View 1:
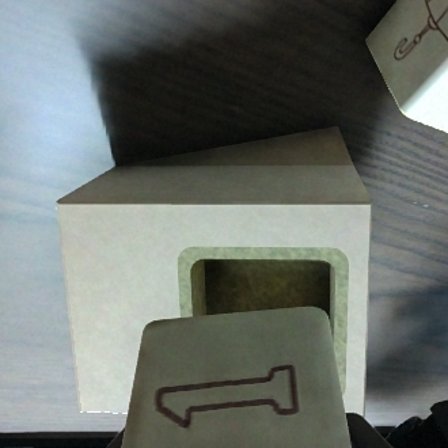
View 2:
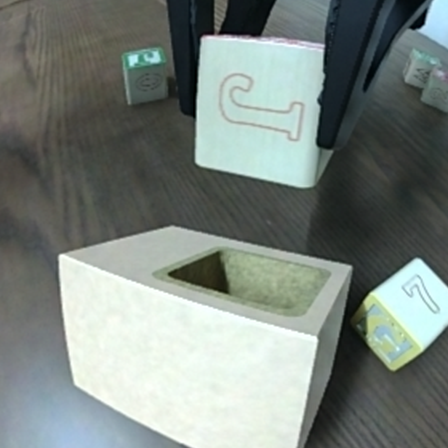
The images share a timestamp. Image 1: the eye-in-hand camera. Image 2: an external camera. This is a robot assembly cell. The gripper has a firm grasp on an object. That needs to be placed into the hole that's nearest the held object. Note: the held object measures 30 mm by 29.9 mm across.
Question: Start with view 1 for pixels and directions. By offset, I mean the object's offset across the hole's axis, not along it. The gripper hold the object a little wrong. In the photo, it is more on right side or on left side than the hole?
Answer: Left side
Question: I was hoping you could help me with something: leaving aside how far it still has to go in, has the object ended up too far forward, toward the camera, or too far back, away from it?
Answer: forward
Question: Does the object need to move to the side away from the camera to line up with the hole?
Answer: Yes
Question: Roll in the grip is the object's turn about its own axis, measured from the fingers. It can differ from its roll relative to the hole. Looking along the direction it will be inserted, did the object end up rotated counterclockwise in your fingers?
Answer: Yes
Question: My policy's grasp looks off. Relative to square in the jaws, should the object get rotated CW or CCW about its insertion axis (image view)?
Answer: CW
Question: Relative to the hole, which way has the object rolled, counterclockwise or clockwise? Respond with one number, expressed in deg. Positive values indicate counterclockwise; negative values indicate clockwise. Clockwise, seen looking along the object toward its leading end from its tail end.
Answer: 5
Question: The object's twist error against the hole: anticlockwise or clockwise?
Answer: The twist error is anticlockwise.
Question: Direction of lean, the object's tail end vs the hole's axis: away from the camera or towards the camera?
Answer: Away
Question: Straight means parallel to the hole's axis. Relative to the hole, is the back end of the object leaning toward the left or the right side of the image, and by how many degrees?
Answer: Toward the right side, 8 degrees
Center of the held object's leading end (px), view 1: [243, 372]
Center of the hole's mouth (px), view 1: [262, 326]
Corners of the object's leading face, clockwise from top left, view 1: [138, 319], [327, 302], [332, 416], [174, 428]
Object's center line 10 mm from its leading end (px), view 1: [244, 424]
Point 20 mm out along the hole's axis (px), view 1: [256, 374]
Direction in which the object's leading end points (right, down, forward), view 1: [-0.01, -0.58, 0.81]
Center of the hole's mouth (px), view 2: [249, 273]
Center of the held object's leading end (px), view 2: [269, 156]
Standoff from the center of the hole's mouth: 30.2 mm
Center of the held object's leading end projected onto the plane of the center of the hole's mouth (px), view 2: [254, 266]
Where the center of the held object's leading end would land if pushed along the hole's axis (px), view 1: [256, 299]
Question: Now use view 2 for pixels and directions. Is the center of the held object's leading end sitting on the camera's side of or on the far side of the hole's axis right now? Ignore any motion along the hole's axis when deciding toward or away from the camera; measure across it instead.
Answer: Far side
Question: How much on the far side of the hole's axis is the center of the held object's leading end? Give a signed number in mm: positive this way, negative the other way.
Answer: 6.7
